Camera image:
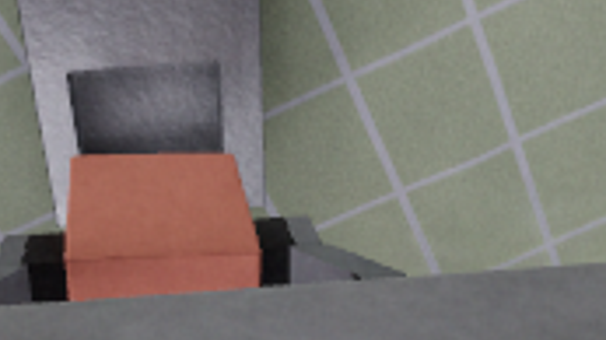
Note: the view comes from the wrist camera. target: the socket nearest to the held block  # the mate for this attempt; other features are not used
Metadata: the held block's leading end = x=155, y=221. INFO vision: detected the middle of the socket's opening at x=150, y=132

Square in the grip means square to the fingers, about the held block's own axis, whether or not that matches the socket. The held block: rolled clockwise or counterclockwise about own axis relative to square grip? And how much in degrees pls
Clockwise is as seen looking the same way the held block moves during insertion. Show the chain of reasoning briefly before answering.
Across its leading end, its midline runs from x=75, y=225 to x=233, y=218
Square in the fingers, that would run from x=76, y=227 to x=233, y=216
So it's rolled about 2° clockwise
Answer: 2 degrees clockwise
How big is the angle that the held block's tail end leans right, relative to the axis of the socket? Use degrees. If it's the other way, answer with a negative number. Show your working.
Leading end at x=155, y=221
20 mm back along its center line: x=158, y=280
If it were straight, that would be at x=159, y=281
The difference has a component of 1.0 px left
At about 5.02 px/mm, that's 1.0 / 5.02 = 0.2 mm
Its tail end leans asin(0.2 / 20) = 1° that way, so its leading end points right
Answer: -1
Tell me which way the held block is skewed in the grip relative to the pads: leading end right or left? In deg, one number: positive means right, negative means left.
0
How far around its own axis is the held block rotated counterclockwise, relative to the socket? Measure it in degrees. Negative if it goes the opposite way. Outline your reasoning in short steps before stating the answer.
Across its leading end, its midline runs from x=75, y=225 to x=233, y=218
Matched to the socket, that would run from x=76, y=229 to x=233, y=214
So it's rolled about 4° clockwise
Answer: -4
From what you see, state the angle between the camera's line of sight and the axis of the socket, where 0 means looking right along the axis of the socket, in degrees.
31
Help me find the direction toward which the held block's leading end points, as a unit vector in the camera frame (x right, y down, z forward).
[-0.10, -0.53, 0.84]
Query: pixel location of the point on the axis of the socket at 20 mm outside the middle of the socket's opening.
x=153, y=176
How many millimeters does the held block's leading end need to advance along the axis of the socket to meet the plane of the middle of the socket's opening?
35.2 mm
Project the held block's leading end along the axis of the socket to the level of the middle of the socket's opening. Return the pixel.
x=149, y=139
